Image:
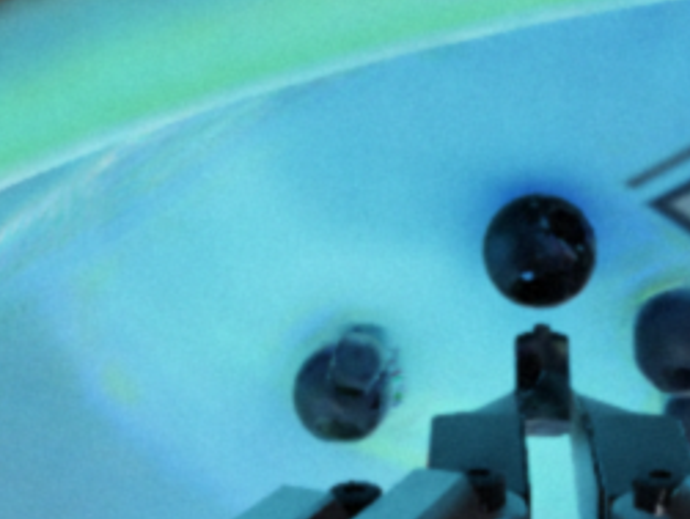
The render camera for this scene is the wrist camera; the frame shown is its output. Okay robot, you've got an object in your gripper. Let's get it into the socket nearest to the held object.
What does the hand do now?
Tilt the object's rear end 11.9° toward the viewer, pivoting on its leading end. Move the object 2 mm away from the viewer. Then push it straight in.
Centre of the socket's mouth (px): (539, 288)
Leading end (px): (541, 326)
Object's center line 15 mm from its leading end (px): (544, 426)
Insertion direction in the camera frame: [0.03, -0.71, 0.70]
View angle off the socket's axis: 56.7°
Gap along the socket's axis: 8 mm
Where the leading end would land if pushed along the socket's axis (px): (540, 282)
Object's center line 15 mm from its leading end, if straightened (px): (542, 417)
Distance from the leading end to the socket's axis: 2 mm
